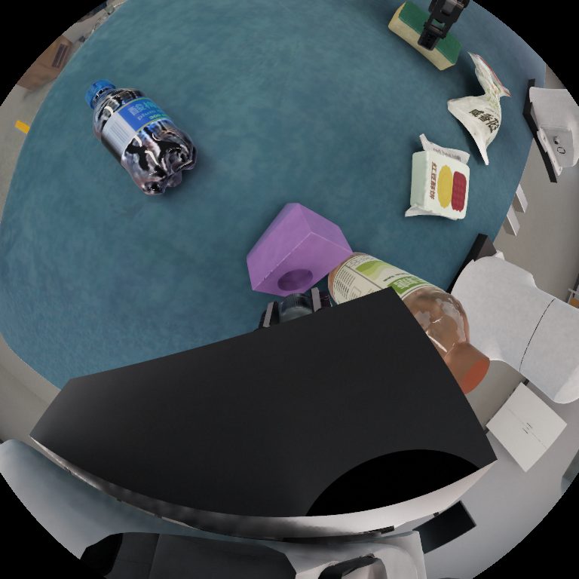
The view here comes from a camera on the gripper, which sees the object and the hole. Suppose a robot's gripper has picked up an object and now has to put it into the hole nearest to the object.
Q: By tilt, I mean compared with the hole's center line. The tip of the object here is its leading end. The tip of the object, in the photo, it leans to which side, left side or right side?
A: right
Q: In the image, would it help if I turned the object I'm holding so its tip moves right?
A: No
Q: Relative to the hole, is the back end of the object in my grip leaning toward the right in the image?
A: No
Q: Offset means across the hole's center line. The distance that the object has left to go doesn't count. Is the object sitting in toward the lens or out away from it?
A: out
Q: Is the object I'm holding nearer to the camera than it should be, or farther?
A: It's farther than it should be.
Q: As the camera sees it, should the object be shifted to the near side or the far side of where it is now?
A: the near side
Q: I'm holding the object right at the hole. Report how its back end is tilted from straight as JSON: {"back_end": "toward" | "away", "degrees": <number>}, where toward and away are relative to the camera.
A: {"back_end": "toward", "degrees": 21}
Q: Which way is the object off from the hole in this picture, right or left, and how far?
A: Left, 6 mm
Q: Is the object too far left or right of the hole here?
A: left
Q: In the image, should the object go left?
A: No
